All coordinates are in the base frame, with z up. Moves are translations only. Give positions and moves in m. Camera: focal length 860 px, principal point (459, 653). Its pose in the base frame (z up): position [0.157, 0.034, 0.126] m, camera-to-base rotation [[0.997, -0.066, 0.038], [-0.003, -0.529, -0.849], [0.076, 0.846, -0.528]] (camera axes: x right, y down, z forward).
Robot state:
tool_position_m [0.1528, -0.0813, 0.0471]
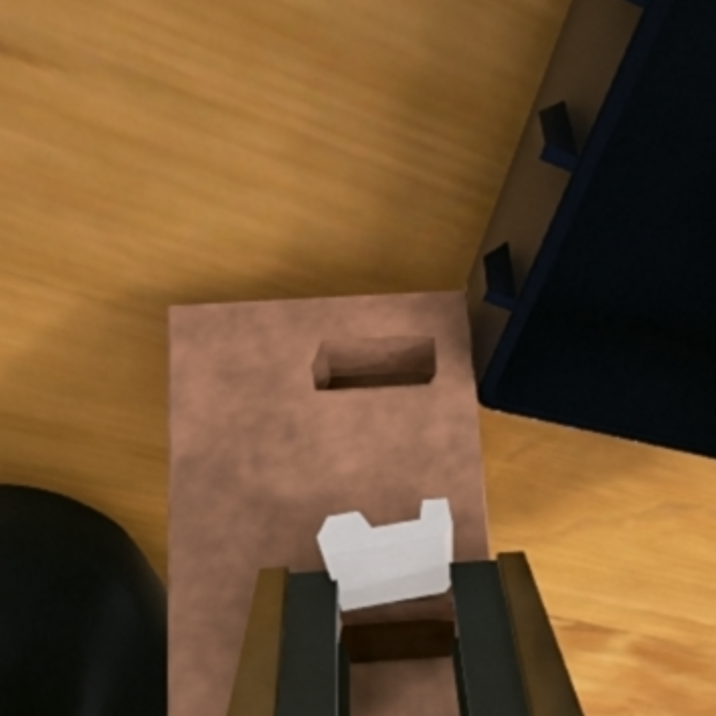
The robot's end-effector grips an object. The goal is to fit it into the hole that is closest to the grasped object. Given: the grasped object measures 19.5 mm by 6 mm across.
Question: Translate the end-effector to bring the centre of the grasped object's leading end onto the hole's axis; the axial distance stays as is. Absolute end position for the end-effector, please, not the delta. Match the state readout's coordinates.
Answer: [0.1513, -0.0831, 0.0523]

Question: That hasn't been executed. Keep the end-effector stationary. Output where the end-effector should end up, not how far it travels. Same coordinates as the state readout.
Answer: [0.1528, -0.0813, 0.0471]
